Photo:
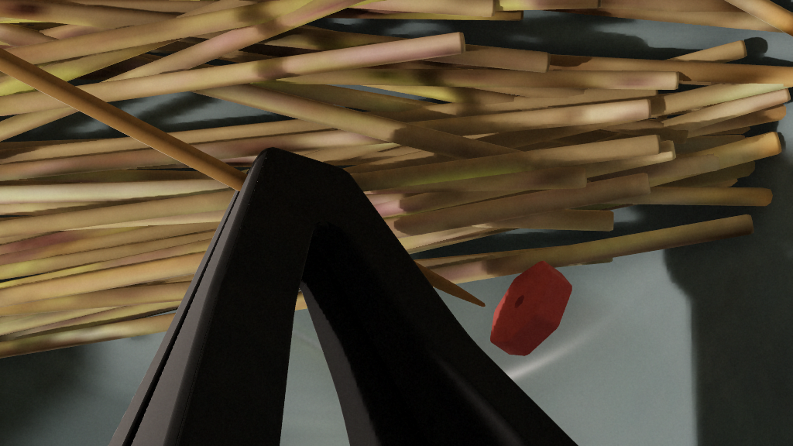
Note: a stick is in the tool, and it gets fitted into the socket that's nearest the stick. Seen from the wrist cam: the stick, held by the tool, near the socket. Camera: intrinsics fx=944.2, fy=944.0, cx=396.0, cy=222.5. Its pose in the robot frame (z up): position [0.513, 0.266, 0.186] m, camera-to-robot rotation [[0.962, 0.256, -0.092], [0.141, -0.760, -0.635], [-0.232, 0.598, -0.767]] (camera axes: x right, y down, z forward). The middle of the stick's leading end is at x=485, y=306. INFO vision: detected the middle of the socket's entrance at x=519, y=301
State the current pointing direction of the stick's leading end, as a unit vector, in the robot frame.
[0.88, -0.43, -0.19]
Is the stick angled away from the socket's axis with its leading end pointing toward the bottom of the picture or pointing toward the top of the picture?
up
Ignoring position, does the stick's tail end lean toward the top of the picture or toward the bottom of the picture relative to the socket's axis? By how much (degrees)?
6.3 deg down
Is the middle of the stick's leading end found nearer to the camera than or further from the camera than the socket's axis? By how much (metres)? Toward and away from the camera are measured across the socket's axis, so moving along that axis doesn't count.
0.003 m further
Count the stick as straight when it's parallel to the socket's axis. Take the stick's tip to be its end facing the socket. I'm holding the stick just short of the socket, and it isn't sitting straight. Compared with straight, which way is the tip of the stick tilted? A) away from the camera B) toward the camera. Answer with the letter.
A
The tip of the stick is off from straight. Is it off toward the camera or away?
away
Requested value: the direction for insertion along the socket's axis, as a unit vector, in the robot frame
[0.89, -0.45, -0.04]
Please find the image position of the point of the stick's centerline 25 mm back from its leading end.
x=347, y=236
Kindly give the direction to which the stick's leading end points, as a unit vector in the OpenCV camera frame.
[0.83, 0.44, 0.34]
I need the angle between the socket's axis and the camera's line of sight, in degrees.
67.7
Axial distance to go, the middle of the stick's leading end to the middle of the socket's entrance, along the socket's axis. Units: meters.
0.003 m
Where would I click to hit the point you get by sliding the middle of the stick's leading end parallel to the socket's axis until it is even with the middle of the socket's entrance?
x=500, y=316
